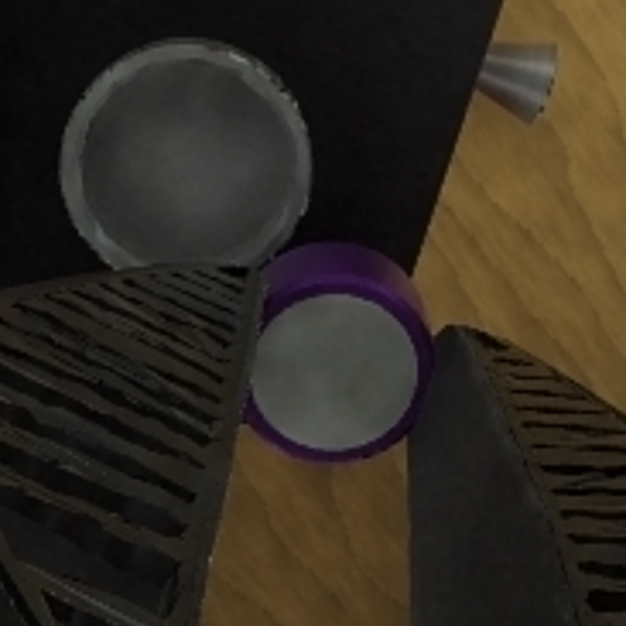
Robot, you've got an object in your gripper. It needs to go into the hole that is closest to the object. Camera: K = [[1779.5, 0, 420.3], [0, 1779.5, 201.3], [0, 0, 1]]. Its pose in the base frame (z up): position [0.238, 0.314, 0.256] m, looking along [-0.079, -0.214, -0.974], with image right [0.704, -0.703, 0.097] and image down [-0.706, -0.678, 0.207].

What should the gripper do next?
Swing the object's tail end 5° up in the image, pivoting on its leading end. Shift the object 12.9 mm left and 15.0 mm up in the image. Then slide it straight in.

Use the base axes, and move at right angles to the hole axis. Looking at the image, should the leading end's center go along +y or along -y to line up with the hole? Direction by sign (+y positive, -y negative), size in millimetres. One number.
19.7

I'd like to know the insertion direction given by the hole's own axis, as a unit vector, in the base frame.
[0.00, 0.00, -1.00]

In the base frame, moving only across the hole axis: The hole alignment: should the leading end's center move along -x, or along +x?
+x

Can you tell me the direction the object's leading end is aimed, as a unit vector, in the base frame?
[0.08, 0.05, -1.00]
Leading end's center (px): (331, 332)
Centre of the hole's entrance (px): (186, 170)
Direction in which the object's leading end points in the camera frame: [-0.08, -0.29, 0.95]
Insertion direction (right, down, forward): [-0.10, -0.21, 0.97]
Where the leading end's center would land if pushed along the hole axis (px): (329, 324)
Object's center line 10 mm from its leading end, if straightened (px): (336, 364)
